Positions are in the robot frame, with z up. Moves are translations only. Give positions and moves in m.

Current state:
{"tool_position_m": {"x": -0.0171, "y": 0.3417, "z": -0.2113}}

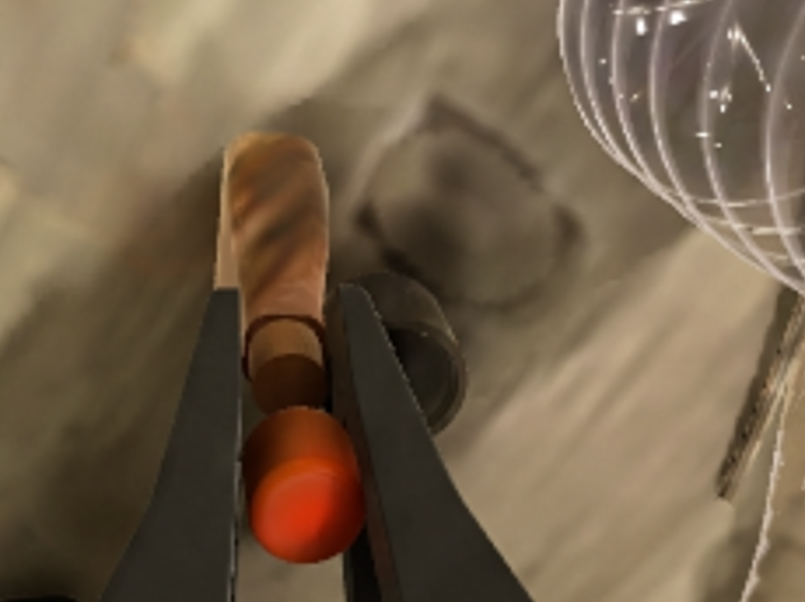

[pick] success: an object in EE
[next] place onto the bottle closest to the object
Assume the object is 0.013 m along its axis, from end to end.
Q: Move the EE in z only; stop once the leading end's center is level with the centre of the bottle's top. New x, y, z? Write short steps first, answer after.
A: Now at {"x": -0.0171, "y": 0.3417, "z": -0.2113}
Move by {"x": 0.0000, "y": 0.0000, "z": -0.0121}
x: -0.0171 + 0.0000 = -0.0171
y: 0.3417 + 0.0000 = 0.3417
z: -0.2113 - 0.0121 = -0.2234
Final answer: {"x": -0.0171, "y": 0.3417, "z": -0.2234}
